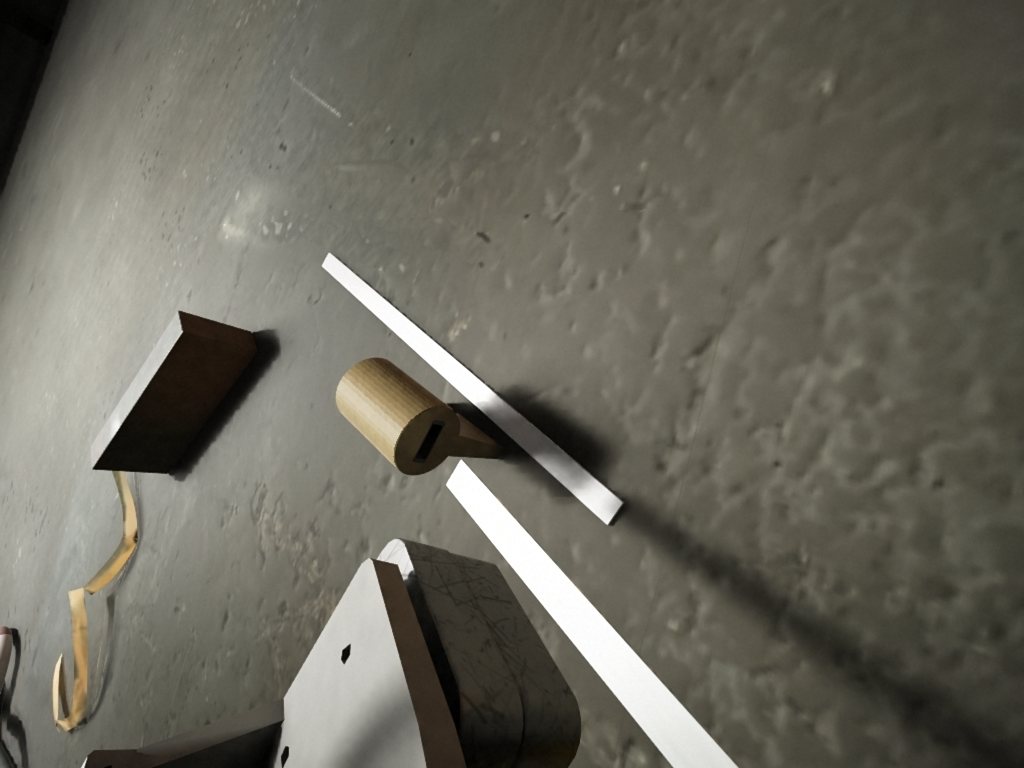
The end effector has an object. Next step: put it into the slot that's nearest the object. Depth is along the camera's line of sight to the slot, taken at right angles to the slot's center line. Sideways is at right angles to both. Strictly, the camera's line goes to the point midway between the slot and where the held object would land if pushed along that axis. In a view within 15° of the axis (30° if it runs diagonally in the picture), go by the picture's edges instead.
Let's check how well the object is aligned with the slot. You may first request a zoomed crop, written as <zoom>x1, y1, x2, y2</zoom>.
<zoom>360, 410, 490, 540</zoom>
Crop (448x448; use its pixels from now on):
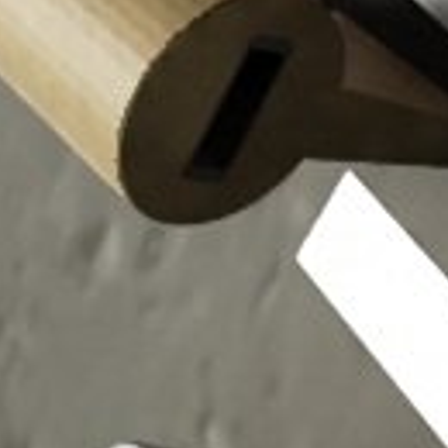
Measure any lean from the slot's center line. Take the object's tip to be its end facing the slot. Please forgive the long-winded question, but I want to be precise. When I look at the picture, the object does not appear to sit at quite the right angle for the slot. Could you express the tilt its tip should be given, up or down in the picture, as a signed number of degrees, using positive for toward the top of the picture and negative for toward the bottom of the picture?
-5°
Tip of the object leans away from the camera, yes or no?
Yes
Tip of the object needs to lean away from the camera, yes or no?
No
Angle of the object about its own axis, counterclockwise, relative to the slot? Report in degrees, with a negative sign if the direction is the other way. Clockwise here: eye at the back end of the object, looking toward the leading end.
-2
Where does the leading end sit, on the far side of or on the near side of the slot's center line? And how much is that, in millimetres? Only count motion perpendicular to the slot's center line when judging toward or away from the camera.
0.5 mm to the near side
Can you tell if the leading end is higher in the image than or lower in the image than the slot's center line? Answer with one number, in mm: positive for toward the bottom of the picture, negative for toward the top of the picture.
2.8
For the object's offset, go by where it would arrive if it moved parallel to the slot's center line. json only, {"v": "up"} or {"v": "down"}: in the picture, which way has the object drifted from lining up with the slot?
{"v": "down"}
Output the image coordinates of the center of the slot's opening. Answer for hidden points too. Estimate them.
(238, 110)
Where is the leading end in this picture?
(328, 216)
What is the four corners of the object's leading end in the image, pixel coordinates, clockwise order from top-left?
(349, 170), (359, 173), (307, 261), (296, 259)
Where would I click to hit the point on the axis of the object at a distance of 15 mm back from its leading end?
(382, 280)
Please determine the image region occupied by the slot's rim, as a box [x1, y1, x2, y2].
[188, 46, 286, 171]
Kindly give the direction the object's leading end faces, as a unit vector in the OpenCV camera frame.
[-0.55, -0.42, 0.73]
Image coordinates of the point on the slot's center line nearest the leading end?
(343, 201)
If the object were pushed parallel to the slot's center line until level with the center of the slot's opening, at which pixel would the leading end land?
(223, 123)
